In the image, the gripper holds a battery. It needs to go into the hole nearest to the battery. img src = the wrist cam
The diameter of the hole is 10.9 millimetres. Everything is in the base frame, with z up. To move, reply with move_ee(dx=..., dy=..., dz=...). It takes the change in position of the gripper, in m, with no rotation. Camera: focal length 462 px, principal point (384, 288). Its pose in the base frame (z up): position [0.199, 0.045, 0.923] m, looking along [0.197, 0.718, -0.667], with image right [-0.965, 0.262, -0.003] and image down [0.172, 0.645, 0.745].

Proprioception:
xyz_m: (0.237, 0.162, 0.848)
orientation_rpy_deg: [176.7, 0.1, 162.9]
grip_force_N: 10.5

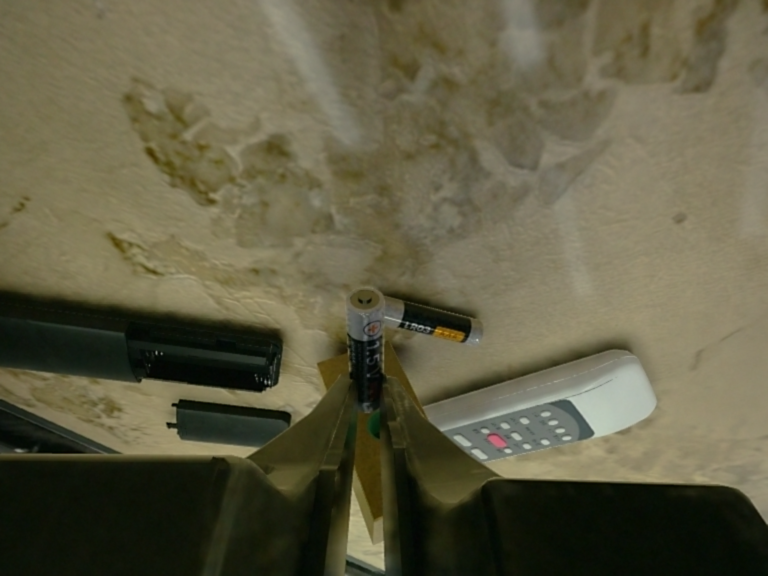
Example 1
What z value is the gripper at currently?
0.848 m
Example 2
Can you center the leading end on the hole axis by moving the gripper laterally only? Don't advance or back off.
move_ee(dx=-0.006, dy=0.002, dz=-0.002)
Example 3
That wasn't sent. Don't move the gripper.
move_ee(dx=0.000, dy=0.000, dz=0.000)
